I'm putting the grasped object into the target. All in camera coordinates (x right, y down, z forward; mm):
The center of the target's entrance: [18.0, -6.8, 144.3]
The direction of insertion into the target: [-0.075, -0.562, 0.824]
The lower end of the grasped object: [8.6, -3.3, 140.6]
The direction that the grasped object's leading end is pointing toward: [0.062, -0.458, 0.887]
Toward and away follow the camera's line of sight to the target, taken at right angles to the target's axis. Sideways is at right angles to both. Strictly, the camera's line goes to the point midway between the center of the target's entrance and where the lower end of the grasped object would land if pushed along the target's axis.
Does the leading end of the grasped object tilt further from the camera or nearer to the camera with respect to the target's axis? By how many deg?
further, 9 deg
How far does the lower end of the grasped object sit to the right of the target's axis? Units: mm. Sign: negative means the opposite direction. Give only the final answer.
-9.6
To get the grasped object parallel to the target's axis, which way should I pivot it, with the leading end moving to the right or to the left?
left
